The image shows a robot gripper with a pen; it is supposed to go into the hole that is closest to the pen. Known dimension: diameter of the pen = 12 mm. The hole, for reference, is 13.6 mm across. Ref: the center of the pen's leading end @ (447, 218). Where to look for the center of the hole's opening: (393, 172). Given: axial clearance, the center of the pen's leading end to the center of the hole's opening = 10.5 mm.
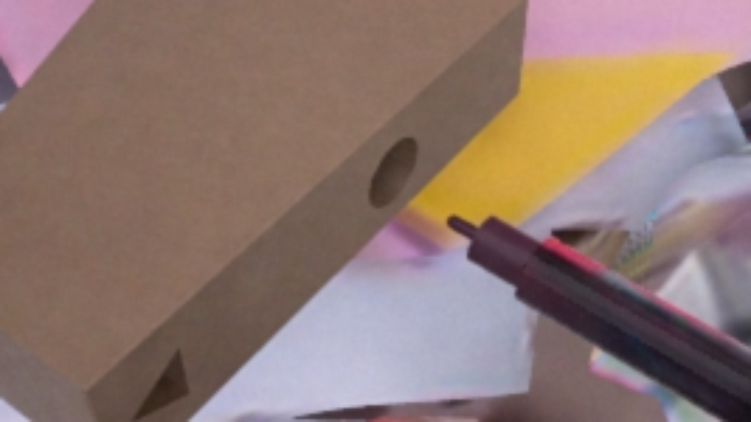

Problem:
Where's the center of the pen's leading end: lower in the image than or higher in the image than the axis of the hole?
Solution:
lower

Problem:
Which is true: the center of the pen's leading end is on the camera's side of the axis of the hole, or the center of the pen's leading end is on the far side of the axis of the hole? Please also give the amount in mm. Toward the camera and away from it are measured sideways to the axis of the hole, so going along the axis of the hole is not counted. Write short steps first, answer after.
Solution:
Leading end at (447, 218), hole at (393, 172)
Gap along the axis ≈ 10.5 mm
Pushed straight in, it lands at (399, 191)
Its miss has a component of 13.9 px away from the camera
Scale that way ≈ 2.39 px/mm
Offset = 13.9 / 2.39 = 5.8 mm
So: far side, 5.8 mm

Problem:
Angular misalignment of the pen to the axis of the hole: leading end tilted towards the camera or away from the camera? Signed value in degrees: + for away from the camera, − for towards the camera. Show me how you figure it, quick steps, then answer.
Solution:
If it were straight, the pen would be seen about 69° from end-on
It's seen about 69° from end-on
Its rear end leans 69 - 69 = 0°
So: 0
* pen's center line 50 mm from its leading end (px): (707, 367)
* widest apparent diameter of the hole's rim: 80 px
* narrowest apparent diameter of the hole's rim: 33 px
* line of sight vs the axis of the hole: 65°
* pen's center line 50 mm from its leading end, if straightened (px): (708, 364)
